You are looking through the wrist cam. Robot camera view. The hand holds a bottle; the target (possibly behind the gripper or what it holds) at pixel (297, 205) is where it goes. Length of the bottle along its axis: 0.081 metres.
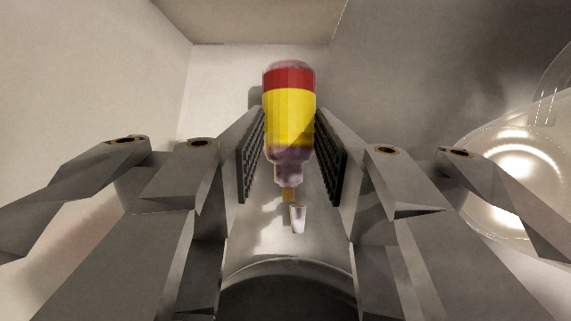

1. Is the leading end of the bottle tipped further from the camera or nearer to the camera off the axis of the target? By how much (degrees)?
further, 1.4°

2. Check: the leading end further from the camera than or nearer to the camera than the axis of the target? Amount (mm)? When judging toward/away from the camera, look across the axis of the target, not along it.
Unclear from this view: probably between 9.0 mm nearer and 4.0 mm further. I'd look again from closer, or from another side.
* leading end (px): (288, 200)
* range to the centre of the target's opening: 13.8 cm
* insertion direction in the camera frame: [0.00, 1.00, -0.01]
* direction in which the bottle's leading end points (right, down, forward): [-0.01, 1.00, 0.01]
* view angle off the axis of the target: 78.6°
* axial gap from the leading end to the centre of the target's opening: 3.9 mm
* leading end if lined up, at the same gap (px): (297, 199)
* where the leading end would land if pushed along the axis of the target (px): (288, 206)
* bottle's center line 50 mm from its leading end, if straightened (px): (288, 119)
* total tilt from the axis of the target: 1.4°
